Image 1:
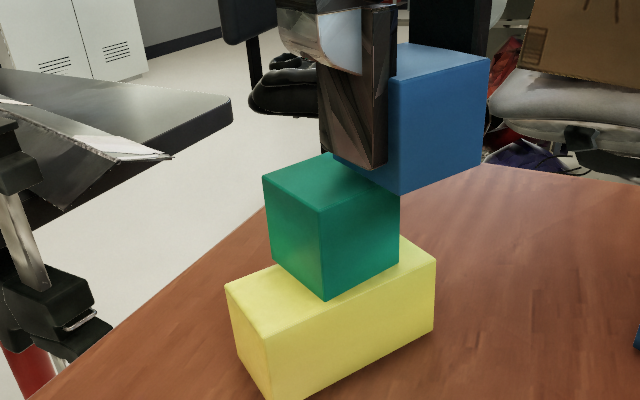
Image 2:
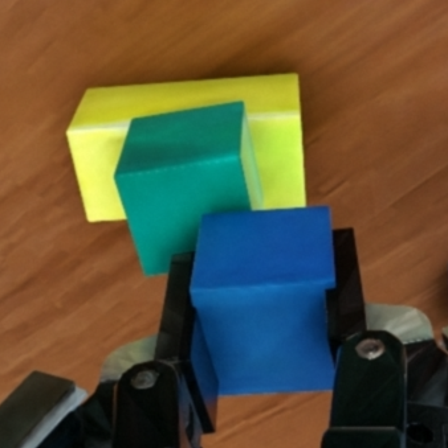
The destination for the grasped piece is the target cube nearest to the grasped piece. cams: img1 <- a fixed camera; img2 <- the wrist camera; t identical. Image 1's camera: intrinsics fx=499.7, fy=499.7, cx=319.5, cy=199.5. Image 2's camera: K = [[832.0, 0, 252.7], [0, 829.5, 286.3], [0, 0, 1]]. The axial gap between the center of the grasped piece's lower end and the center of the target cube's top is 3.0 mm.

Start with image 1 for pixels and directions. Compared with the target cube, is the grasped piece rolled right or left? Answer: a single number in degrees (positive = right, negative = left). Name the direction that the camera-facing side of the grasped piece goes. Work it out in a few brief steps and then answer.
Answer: Across its leading end, its midline runs from [362, 177] to [442, 148]
Matched to the target cube, that would run from [365, 178] to [439, 147]
So it's rolled about 5° left
Answer: -5

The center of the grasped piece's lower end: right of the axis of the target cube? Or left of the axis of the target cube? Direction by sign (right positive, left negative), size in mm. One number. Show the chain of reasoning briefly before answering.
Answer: Leading end at [404, 162], target cube at [329, 175]
Gap along the axis ≈ 3.0 mm
Pushed straight on, it lands at [403, 171]
Its miss has a component of 74.5 px right
Scale that way ≈ 3.53 px/mm
Offset = 74.5 / 3.53 = 21.1 mm
Answer: +21.1

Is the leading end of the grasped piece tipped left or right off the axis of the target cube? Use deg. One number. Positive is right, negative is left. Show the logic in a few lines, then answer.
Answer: Leading end at [404, 162]
20 mm back along its center line: [405, 92]
If it were straight, that would be at [405, 92]
The difference has a component of 0.6 px left
At about 3.87 px/mm, that's 0.6 / 3.87 = 0.2 mm
Its tail end leans asin(0.2 / 20) = 1° that way, so its leading end points right
Answer: +1

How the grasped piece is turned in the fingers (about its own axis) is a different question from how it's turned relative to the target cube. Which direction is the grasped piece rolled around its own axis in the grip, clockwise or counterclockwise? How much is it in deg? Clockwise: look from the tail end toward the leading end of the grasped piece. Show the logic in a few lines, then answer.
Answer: Across its leading end, its midline runs from [362, 177] to [442, 148]
Square in the fingers, that would run from [365, 178] to [438, 147]
So it's rolled about 6° clockwise
Answer: 6° clockwise

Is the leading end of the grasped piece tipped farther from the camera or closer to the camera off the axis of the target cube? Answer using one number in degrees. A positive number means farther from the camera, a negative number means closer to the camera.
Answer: 0
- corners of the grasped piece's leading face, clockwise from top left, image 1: [332, 159], [408, 134], [481, 165], [398, 198]
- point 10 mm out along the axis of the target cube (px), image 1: [327, 142]
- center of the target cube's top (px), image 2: [189, 220]
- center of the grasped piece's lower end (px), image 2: [270, 262]
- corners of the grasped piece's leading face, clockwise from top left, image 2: [201, 212], [329, 203], [335, 308], [217, 315]
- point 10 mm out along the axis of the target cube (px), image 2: [186, 244]
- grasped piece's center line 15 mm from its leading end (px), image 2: [270, 301]
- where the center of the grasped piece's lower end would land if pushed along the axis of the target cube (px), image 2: [270, 255]
